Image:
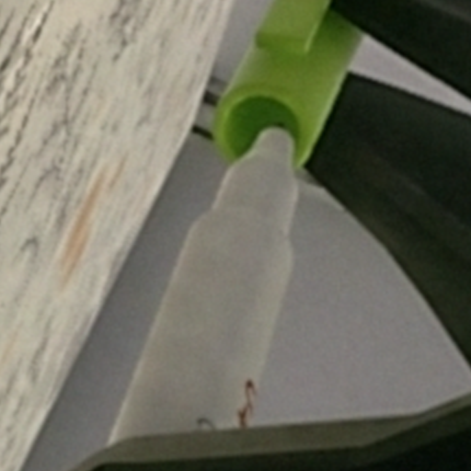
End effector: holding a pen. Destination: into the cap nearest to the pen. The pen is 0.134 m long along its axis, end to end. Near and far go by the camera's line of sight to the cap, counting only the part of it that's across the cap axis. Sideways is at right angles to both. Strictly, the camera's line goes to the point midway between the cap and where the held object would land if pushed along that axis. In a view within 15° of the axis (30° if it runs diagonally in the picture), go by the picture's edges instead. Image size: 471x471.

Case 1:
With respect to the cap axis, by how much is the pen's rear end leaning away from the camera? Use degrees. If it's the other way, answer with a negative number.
7
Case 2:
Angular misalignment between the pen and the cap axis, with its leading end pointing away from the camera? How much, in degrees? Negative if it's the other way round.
-7
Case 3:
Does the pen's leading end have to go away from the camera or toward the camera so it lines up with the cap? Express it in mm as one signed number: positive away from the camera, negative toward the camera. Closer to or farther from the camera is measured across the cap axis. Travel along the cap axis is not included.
3
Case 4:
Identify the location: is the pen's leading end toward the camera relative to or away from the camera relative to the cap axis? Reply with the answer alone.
Toward
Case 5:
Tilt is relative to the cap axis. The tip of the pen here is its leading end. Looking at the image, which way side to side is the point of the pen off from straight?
Left
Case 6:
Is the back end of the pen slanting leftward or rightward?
It slants rightward.
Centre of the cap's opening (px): [262, 131]
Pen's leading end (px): [281, 124]
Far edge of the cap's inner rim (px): [246, 162]
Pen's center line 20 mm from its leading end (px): [246, 230]
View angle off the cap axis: 26°
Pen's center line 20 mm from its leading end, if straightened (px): [242, 205]
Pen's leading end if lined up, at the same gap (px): [257, 141]
